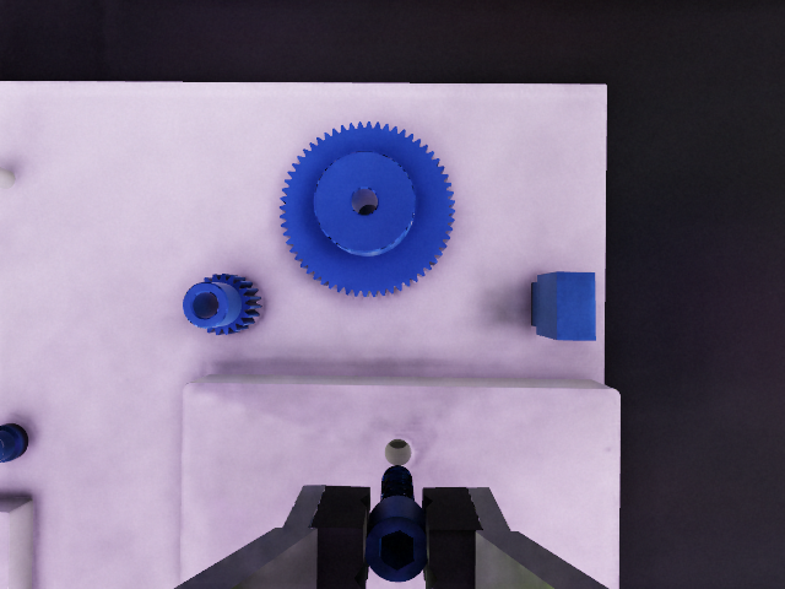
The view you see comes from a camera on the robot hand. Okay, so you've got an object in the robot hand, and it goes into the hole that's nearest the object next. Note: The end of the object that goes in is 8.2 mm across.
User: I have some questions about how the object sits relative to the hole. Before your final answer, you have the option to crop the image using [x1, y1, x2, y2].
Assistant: [310, 350, 540, 580]
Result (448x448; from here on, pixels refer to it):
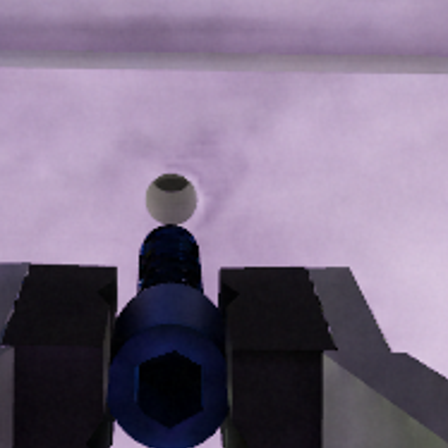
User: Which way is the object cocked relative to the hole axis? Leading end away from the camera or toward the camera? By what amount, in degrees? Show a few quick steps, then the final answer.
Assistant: Leading end at (169, 252)
20 mm back along its center line: (168, 342)
If it were straight, that would be at (169, 345)
The difference has a component of 2.8 px toward the camera
At about 9.19 px/mm, that's 2.8 / 9.19 = 0.3 mm
Its back end leans asin(0.3 / 20) = 1° that way, so its leading end points away from the camera
So: Away, 1°
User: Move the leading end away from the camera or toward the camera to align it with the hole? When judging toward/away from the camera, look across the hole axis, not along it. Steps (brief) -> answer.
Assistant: Leading end at (169, 252), hole at (171, 199)
Gap along the axis ≈ 26.8 mm
Pushed straight in, it lands at (169, 174)
Its miss has a component of 25.0 px toward the camera
Scale that way ≈ 5.69 px/mm
Offset = 25.0 / 5.69 = 4.4 mm
So: Away
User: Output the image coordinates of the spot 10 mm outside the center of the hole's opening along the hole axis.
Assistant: (171, 226)
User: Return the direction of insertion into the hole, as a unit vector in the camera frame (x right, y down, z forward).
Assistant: [0.01, 0.00, 1.00]
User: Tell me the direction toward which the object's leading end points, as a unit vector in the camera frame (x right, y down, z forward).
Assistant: [0.02, 0.02, 1.00]
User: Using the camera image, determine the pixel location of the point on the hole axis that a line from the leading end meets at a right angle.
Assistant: (172, 284)
